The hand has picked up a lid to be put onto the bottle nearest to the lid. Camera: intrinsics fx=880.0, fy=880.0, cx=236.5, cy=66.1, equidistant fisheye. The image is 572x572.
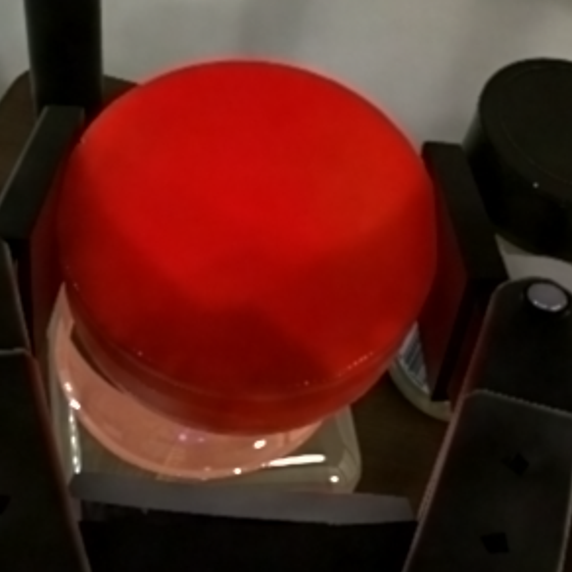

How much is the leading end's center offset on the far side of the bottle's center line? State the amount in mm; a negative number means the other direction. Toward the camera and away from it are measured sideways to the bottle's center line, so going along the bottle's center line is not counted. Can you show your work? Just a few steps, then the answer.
Leading end at [241, 269], bottle at [200, 342]
Gap along the axis ≈ 24.4 mm
Pushed straight on, it lands at [229, 346]
Its miss has a component of 0.6 px to the near side
Scale that way ≈ 4.73 px/mm
Offset = 0.6 / 4.73 = 0.1 mm
=> -0.1

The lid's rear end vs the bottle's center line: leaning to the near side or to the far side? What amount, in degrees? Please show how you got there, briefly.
If it were straight, the lid would be seen about 36° from end-on
It's seen about 27° from end-on
Its rear end leans 36 - 27 = 9° to the near side, so its leading end points to the far side
=> near side, 9 deg
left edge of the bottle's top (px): [56, 320]
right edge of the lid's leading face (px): [413, 287]
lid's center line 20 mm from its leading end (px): [252, 204]
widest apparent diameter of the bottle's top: 291 px
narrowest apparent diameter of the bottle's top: 245 px
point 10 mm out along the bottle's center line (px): [203, 312]
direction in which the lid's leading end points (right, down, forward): [-0.07, 0.64, 0.76]
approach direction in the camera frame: [-0.08, 0.75, 0.66]
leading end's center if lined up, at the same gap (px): [208, 264]
